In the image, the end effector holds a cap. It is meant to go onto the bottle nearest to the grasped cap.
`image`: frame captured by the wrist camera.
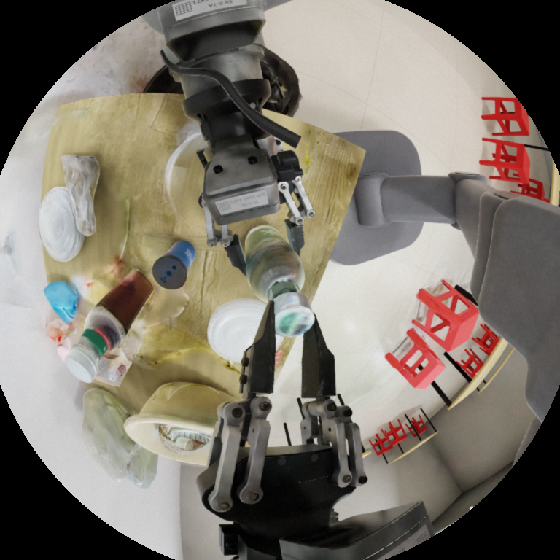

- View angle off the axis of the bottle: 34 degrees
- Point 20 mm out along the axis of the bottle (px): [293, 317]
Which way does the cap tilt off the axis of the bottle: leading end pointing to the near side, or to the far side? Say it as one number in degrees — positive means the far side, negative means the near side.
-9
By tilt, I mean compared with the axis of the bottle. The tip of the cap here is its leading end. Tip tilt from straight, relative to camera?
9° toward the camera.
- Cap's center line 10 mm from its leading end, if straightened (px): [292, 316]
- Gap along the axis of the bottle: 13.1 mm
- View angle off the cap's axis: 45 degrees
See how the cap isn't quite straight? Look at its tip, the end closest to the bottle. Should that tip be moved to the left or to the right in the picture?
Left
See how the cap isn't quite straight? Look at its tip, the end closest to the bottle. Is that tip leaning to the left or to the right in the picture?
Right
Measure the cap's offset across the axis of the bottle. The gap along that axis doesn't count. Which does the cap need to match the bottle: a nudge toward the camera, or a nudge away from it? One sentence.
It needs a nudge away from the camera.
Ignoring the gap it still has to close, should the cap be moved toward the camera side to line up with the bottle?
No
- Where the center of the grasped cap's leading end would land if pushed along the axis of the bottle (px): [285, 298]
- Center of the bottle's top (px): [287, 302]
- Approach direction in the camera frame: [-0.18, -0.43, 0.88]
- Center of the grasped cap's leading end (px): [289, 308]
